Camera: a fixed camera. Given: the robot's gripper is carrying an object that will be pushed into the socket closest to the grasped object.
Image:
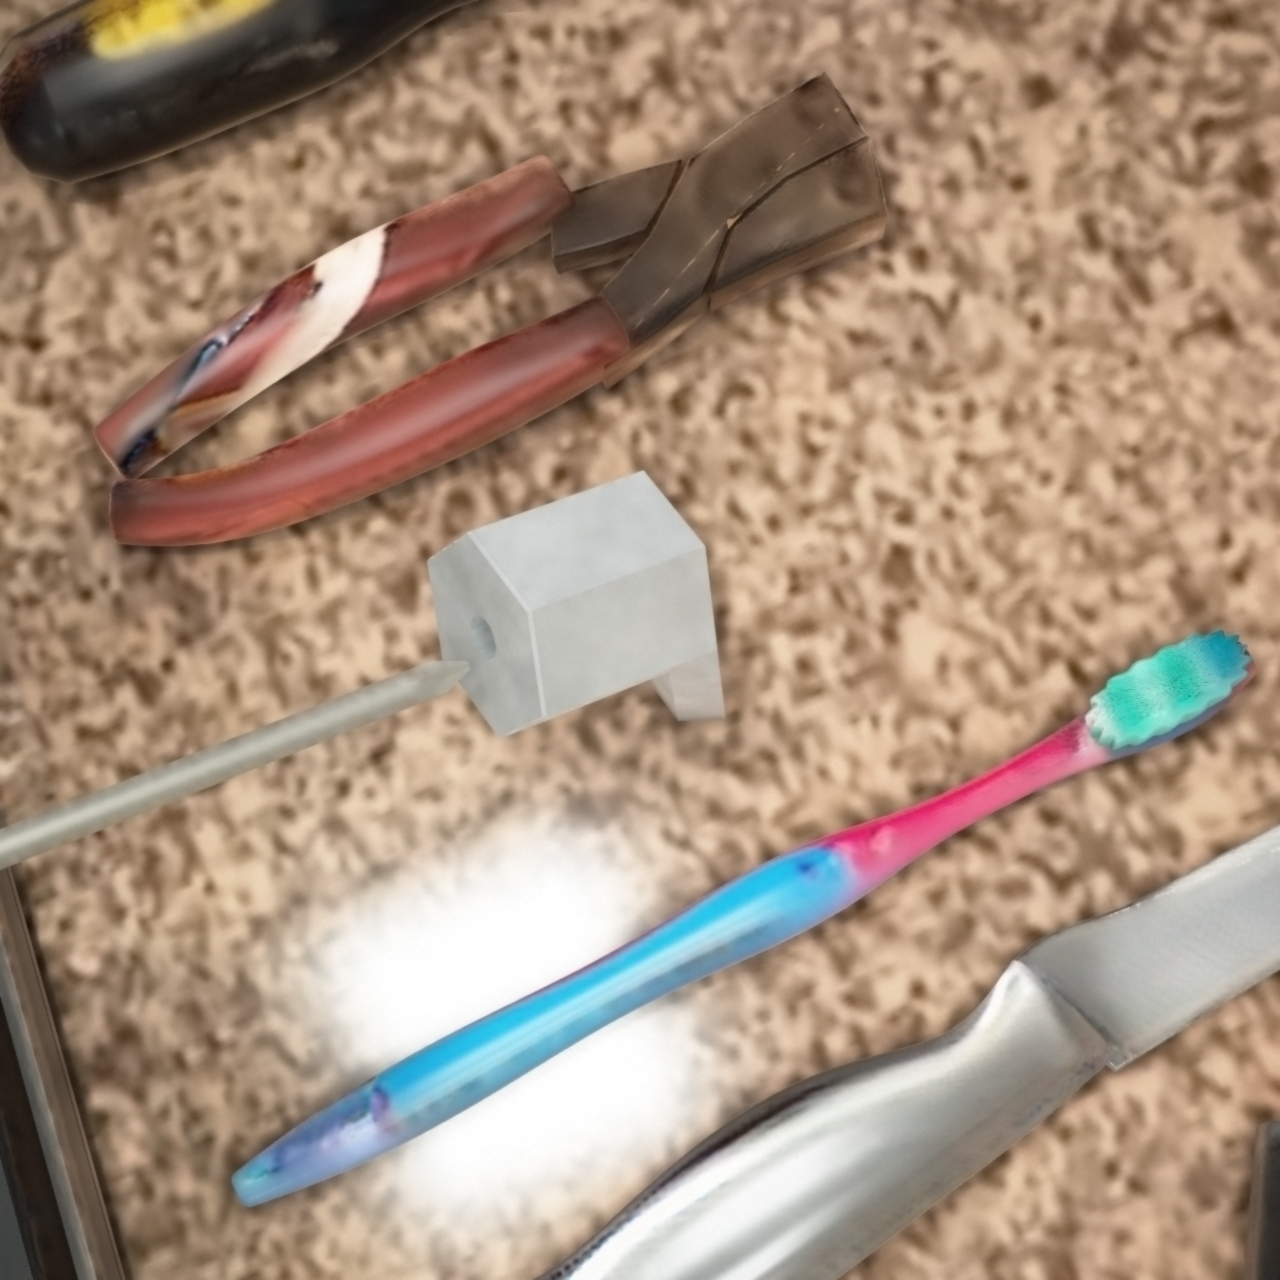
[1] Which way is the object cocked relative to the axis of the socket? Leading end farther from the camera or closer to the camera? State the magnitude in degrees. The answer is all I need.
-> 7° closer
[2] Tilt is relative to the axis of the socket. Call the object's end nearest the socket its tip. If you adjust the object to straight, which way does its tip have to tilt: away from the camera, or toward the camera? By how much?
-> Away from the camera, 7 degrees
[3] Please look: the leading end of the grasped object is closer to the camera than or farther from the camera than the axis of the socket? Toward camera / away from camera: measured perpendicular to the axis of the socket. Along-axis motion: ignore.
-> closer
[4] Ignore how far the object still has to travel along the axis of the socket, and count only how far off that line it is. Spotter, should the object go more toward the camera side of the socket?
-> No
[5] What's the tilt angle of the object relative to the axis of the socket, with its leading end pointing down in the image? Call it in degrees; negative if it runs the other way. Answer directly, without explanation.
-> -1
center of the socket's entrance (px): (483, 637)
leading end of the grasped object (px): (468, 665)
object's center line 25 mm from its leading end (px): (306, 729)
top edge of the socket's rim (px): (475, 615)
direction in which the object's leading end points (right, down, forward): [0.86, -0.35, 0.37]
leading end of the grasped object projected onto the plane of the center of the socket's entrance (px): (497, 654)
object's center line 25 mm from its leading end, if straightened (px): (311, 724)
